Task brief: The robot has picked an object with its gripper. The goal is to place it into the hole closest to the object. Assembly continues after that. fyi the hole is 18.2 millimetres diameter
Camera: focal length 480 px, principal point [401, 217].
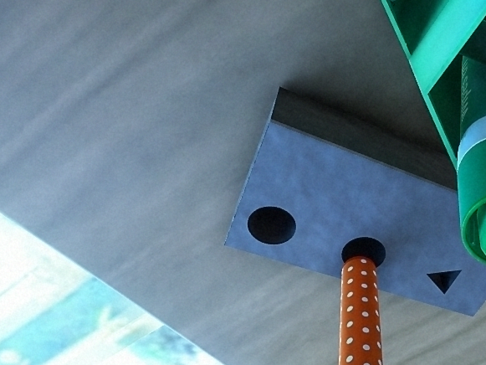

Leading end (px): [359, 268]
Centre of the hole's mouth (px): [363, 254]
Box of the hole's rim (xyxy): [341, 237, 385, 271]
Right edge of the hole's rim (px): [385, 253]
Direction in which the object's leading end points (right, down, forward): [-0.08, -0.53, 0.85]
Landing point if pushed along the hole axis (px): [358, 263]
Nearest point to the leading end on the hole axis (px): [364, 259]
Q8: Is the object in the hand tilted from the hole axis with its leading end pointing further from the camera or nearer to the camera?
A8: Further
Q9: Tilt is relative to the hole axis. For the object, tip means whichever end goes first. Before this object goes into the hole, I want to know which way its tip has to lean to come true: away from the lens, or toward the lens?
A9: Toward the lens
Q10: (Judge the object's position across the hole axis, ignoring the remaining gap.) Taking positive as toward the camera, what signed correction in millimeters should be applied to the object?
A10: +4.9 mm
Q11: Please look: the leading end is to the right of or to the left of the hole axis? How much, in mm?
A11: Left, 2.2 mm
